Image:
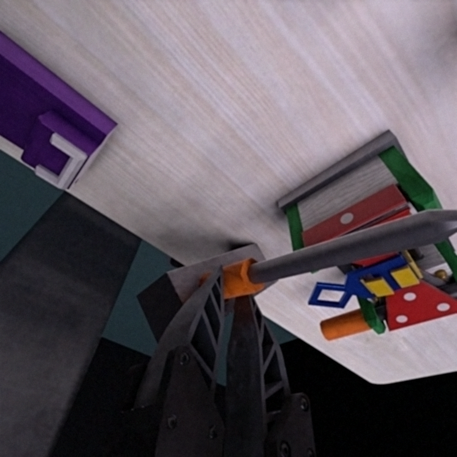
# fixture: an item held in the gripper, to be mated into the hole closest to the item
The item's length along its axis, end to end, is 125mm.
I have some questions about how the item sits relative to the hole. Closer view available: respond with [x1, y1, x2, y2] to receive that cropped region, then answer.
[150, 220, 290, 360]
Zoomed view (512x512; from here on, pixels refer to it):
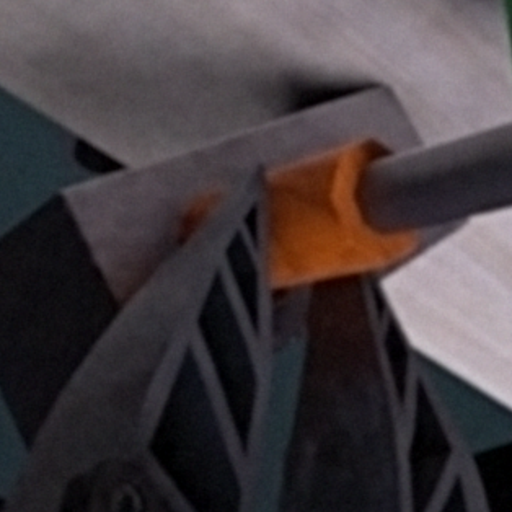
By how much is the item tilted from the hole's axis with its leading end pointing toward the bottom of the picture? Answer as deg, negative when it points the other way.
-10.3
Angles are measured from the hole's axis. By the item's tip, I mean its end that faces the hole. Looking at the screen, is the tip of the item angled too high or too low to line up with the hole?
Too high
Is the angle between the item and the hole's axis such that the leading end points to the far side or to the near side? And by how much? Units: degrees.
11.8 deg to the far side
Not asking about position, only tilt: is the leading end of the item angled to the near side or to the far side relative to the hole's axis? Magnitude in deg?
11.8 deg to the far side
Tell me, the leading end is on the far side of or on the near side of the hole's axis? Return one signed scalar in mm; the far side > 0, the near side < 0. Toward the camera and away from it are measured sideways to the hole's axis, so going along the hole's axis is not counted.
-9.1
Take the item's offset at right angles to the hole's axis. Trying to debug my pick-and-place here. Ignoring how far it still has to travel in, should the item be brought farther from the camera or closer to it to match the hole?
Farther
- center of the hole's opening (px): (251, 258)
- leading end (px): (221, 242)
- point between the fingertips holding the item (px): (296, 197)
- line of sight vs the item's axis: 36.8 deg
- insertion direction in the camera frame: [-0.67, 0.52, 0.53]
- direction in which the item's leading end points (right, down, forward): [-0.63, 0.31, 0.71]
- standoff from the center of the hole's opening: 3.9 mm
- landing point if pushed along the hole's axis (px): (207, 251)
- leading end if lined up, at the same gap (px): (266, 250)
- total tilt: 15.6 deg
